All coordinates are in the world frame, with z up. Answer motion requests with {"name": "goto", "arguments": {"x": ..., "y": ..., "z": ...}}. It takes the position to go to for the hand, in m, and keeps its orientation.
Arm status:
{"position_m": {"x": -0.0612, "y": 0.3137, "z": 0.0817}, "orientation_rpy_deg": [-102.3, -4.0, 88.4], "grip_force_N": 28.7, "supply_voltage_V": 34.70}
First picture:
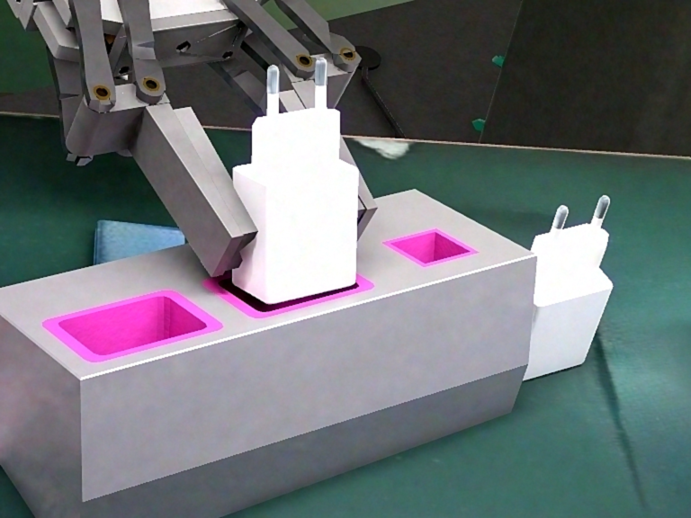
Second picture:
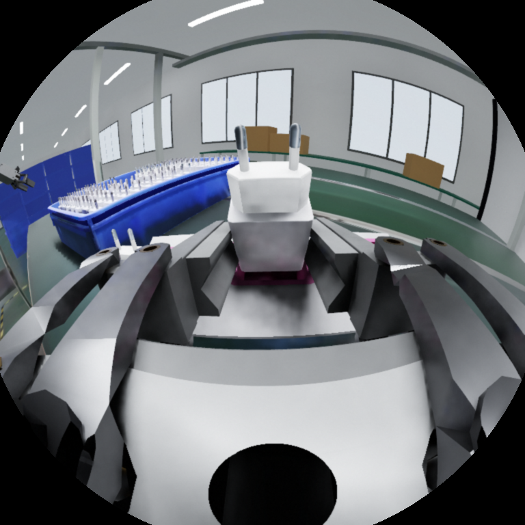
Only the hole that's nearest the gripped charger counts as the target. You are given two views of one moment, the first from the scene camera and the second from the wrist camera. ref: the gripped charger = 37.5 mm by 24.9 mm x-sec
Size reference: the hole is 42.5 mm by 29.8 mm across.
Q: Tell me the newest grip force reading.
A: 28.7 N

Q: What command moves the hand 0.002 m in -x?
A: {"name": "goto", "arguments": {"x": -0.0632, "y": 0.3137, "z": 0.0817}}
